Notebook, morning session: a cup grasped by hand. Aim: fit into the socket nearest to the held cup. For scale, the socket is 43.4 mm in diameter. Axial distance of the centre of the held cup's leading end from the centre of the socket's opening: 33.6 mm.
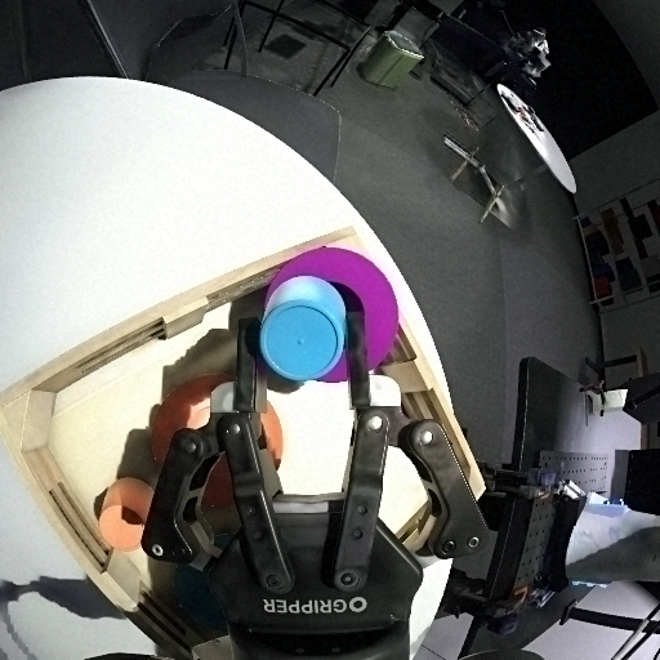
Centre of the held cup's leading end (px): (305, 315)
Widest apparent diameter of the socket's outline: 71 px
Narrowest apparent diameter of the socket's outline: 69 px
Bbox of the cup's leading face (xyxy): [266, 276, 345, 354]
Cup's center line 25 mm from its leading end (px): (304, 325)
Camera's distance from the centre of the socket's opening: 19.8 cm
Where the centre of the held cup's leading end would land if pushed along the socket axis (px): (316, 309)
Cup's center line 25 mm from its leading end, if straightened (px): (294, 322)
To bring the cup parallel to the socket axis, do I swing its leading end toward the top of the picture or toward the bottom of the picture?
Down
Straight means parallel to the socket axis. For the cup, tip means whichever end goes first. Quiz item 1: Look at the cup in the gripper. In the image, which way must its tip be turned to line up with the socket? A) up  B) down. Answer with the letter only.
B
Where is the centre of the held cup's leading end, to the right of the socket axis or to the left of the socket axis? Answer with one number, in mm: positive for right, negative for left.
-8
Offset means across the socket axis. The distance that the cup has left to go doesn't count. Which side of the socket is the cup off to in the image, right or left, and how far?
Left, 8 mm
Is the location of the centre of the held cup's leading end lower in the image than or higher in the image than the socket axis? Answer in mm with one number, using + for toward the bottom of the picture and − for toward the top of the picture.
-5
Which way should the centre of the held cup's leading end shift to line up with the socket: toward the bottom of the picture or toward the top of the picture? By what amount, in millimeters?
5 mm down
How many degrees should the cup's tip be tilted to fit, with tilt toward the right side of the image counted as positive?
9°
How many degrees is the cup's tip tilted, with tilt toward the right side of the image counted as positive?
-9°
